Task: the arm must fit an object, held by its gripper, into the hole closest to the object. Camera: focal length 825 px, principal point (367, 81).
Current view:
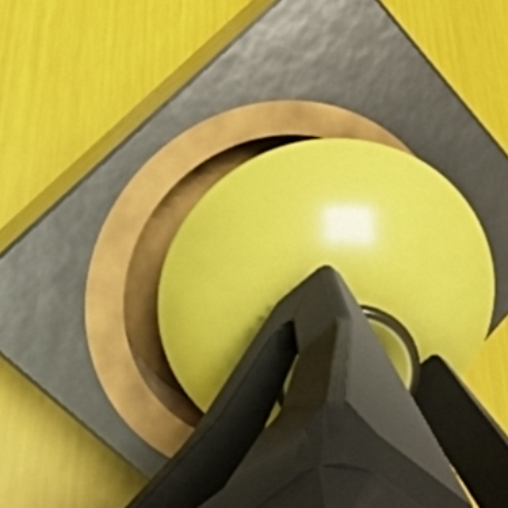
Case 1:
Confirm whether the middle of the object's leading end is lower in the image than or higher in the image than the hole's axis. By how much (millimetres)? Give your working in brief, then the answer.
Leading end at (330, 299), hole at (285, 290)
Gap along the axis ≈ 20.4 mm
Pushed straight in, it lands at (305, 275)
Its miss has a component of 12.6 px toward the top of the picture
Scale that way ≈ 3.95 px/mm
Offset = 12.6 / 3.95 = 3.2 mm
Final answer: Higher, 3.2 mm
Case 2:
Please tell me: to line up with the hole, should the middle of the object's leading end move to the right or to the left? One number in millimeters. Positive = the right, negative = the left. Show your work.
Leading end at (330, 299), hole at (285, 290)
Gap along the axis ≈ 20.4 mm
Pushed straight in, it lands at (305, 275)
Its miss has a component of 19.7 px to the right
Scale that way ≈ 3.9 px/mm
Offset = 19.7 / 3.9 = 5.1 mm
Final answer: -5.1
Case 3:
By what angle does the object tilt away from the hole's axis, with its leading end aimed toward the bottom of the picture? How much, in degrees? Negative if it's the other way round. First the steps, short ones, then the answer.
Leading end at (330, 299)
10 mm back along its center line: (335, 320)
If it were straight, that would be at (344, 313)
The difference has a component of 6.3 px toward the bottom of the picture
At about 4.56 px/mm, that's 6.3 / 4.56 = 1.4 mm
Its back end leans asin(1.4 / 10) = 8° that way, so its leading end points toward the top of the picture
Final answer: -8
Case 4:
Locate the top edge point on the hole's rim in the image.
(284, 134)
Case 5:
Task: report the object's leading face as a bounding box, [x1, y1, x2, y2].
[158, 137, 492, 449]
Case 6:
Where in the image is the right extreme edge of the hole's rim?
(428, 274)
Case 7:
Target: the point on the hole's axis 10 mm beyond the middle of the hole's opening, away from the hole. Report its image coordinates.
(296, 302)
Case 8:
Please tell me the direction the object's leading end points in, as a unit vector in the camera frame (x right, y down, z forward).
[-0.15, -0.19, 0.97]
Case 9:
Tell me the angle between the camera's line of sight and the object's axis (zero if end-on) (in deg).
26 deg
